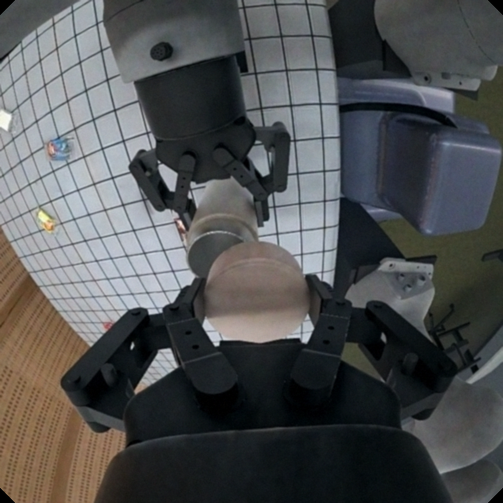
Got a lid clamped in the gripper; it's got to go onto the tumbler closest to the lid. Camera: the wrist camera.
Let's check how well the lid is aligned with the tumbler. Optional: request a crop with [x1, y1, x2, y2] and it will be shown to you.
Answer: [200, 150, 400, 350]
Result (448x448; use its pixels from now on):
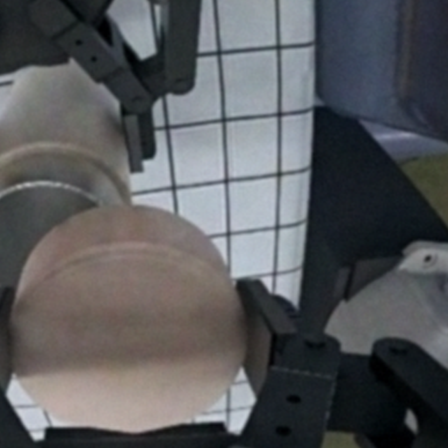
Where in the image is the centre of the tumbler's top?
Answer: [46, 249]
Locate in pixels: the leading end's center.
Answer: [125, 302]
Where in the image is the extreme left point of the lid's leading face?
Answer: [19, 297]
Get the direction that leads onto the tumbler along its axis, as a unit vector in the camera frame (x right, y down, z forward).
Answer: [-0.03, -0.59, 0.80]
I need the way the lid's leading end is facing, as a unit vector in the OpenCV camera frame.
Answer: [-0.01, -0.42, 0.91]
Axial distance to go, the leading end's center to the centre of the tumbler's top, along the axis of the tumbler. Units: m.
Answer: 0.0331 m
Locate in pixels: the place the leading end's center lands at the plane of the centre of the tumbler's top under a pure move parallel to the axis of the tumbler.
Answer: [121, 235]
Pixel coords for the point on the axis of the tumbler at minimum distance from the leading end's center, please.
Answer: [39, 317]
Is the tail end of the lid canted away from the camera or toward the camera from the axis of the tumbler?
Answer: Toward
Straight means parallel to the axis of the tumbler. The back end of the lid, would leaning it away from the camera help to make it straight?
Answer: Yes
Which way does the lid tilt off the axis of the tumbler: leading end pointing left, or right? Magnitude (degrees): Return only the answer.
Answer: Right, 1°
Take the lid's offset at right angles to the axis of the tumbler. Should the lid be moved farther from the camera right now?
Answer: Yes
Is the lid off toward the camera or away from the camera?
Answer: toward the camera
